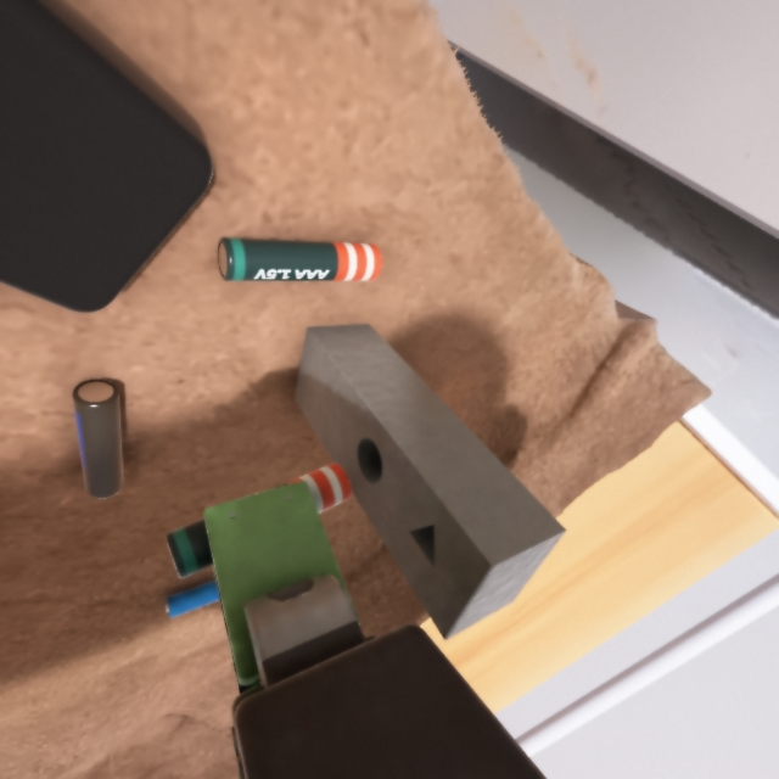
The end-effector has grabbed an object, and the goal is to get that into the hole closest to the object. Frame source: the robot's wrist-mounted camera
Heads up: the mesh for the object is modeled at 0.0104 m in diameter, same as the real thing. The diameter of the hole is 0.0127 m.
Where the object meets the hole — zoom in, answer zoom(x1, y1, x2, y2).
zoom(280, 390, 410, 520)
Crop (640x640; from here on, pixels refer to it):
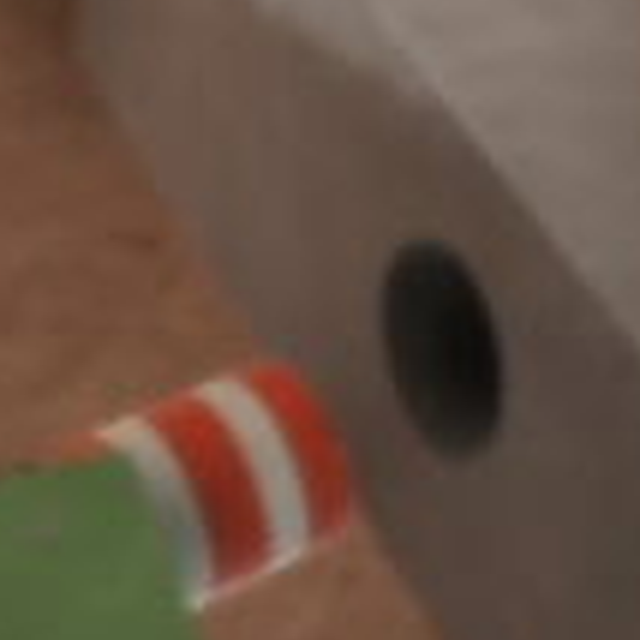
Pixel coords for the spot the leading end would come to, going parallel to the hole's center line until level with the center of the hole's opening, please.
[426, 412]
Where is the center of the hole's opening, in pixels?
[439, 350]
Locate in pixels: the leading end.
[322, 440]
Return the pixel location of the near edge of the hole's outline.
[496, 334]
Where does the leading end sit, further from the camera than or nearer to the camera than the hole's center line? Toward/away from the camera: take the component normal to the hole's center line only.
Further
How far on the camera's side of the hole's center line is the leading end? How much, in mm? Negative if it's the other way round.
-3.2
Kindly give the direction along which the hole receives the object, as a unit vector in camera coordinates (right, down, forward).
[0.82, -0.12, 0.55]
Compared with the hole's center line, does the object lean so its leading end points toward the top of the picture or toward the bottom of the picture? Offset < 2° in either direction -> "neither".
Up
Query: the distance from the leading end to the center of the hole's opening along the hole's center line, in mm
6.7
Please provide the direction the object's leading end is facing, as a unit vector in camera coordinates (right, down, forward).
[0.81, -0.28, 0.52]
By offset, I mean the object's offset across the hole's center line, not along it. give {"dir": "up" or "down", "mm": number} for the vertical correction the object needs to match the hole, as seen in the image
{"dir": "up", "mm": 3.1}
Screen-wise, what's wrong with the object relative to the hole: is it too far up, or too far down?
It's too far down on the screen.
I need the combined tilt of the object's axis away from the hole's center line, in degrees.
9.3
